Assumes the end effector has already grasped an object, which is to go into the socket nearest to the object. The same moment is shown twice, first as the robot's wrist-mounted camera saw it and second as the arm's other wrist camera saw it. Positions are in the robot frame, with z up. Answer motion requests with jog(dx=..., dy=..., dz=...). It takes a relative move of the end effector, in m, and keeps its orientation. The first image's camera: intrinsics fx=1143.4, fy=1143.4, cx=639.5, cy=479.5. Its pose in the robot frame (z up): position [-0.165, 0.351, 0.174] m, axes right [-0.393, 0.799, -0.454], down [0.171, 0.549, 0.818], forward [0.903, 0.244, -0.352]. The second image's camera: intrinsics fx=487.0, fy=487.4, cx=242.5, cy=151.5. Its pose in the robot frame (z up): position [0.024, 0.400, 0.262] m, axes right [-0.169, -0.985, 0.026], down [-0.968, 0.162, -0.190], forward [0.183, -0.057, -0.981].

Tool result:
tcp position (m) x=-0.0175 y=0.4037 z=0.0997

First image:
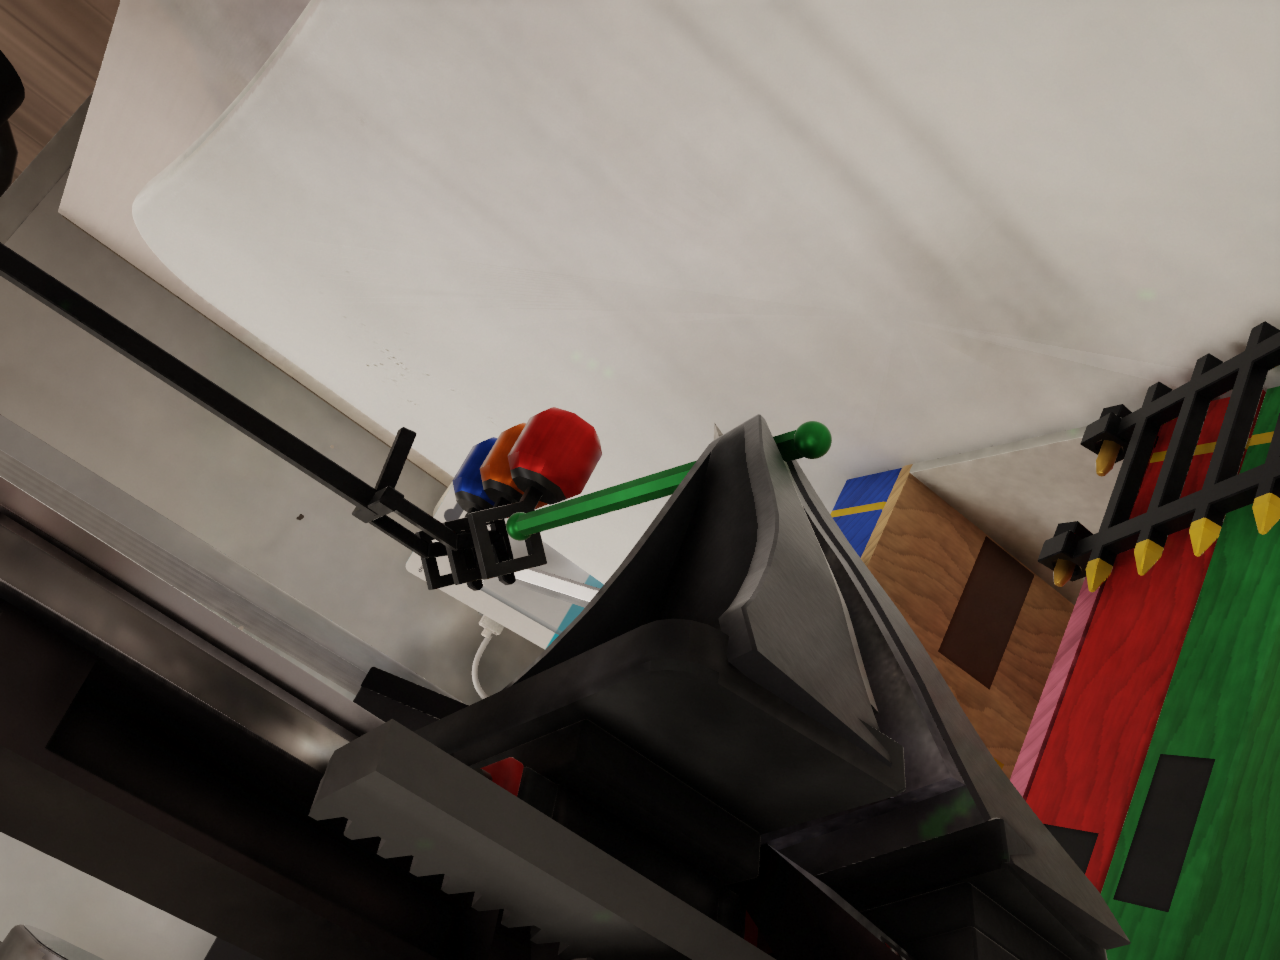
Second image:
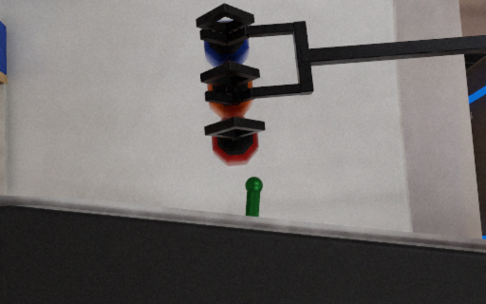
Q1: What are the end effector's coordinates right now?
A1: x=-0.0175 y=0.4037 z=0.0997
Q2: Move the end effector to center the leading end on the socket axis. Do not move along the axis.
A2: jog(dx=0.0004, dy=0.0046, dz=-0.0025)
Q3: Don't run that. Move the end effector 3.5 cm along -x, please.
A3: jog(dx=-0.0350, dy=0.0000, dz=0.0000)
